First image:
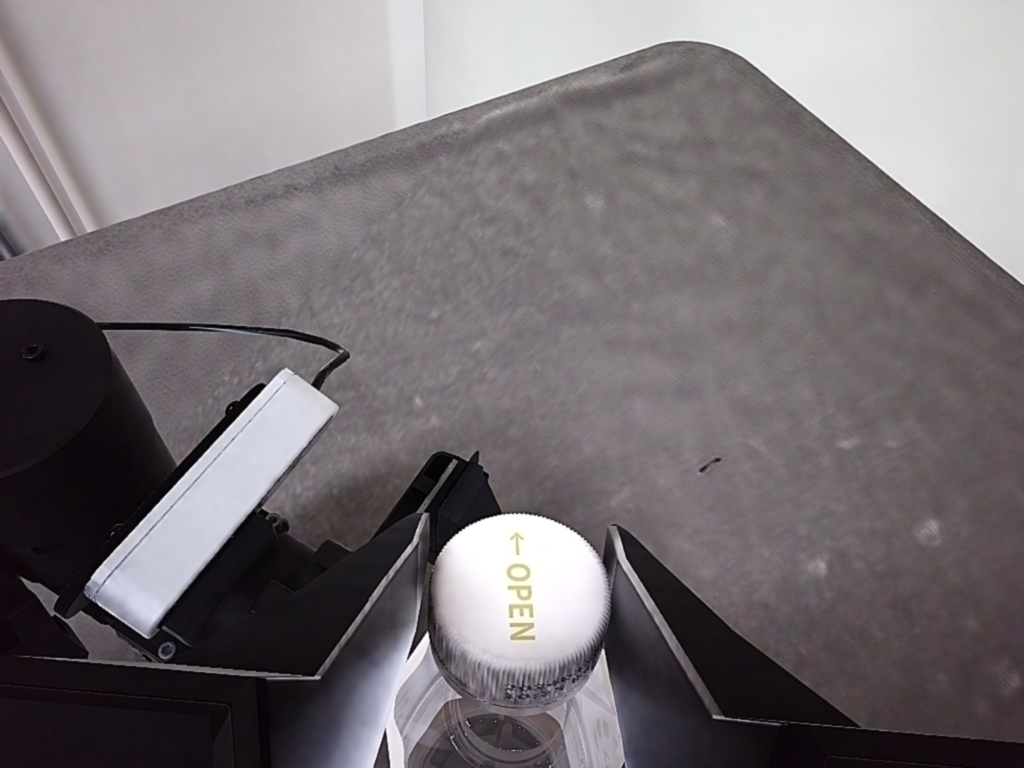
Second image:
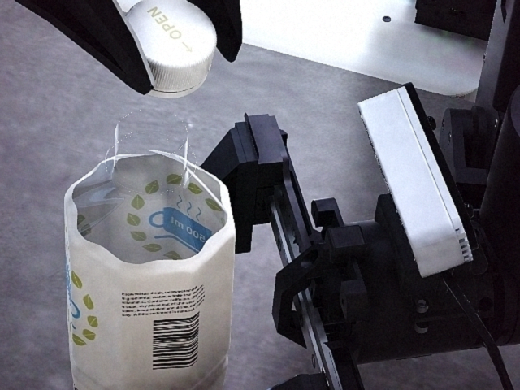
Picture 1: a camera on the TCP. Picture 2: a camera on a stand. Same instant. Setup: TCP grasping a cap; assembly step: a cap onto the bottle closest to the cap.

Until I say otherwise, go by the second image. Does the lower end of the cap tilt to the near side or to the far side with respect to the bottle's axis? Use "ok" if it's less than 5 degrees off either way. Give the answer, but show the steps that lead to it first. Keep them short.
Lower end at [162, 61]
10 mm back along its center line: [167, 41]
If it were straight, that would be at [163, 36]
The difference has a component of 3.9 px to the near side
At about 2.01 px/mm, that's 3.9 / 2.01 = 1.9 mm
Its back end leans asin(1.9 / 10) = 11° that way, so its lower end points to the far side
=> far side
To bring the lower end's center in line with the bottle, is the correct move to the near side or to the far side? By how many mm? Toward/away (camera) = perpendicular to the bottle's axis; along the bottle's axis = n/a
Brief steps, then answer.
The second image: lower end at [162, 61], bottle at [151, 132]
The first image: lower end at [515, 631], bottle at [515, 686]
Let g be the gap along the axis, d the offset away from the second image's camera, and s the offset to the right in the second image
s ≈ 2.8 mm
In the second image it looks 23.1 mm out along the axis: 0.73 g + 0.68 d = 23.1
In the first image it looks 8.6 mm out along the axis: 0.22 g - 0.88 d + 0.42 s = 8.6
Solving: g = 32.0 mm, d = -0.4 mm
=> 0.4 mm to the far side
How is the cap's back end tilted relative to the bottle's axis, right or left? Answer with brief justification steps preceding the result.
Lower end at [162, 61]
10 mm back along its center line: [167, 41]
If it were straight, that would be at [163, 36]
The difference has a component of 4.3 px right
At about 3.19 px/mm, that's 4.3 / 3.19 = 1.3 mm
Its back end leans asin(1.3 / 10) = 7° that way, so its lower end points left
=> right
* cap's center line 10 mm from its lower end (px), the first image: [519, 600]
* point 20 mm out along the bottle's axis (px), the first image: [521, 662]
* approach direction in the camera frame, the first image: [-0.05, 0.55, 0.83]
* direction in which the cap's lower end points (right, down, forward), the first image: [-0.07, 0.74, 0.67]
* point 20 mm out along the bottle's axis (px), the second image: [152, 87]
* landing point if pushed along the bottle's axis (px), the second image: [159, 134]
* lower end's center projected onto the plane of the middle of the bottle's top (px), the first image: [506, 675]
